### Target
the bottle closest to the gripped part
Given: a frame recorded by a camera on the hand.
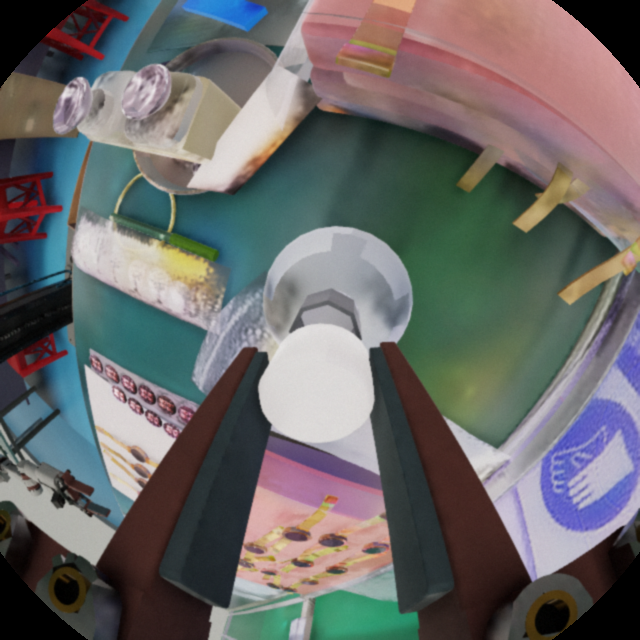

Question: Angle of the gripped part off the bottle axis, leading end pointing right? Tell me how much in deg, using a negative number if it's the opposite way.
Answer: -4
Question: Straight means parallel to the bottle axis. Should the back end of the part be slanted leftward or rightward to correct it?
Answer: It should be slanted leftward.
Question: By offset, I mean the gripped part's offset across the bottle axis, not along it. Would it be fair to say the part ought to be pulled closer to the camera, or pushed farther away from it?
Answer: pulled
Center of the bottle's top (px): [325, 335]
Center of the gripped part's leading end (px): [321, 367]
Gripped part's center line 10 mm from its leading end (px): [320, 388]
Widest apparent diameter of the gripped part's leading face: 95 px
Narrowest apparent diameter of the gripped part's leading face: 81 px
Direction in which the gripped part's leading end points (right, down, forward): [0.04, -0.37, 0.93]
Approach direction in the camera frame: [0.11, -0.35, 0.93]
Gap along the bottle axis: 1.12 cm
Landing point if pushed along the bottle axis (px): [325, 350]
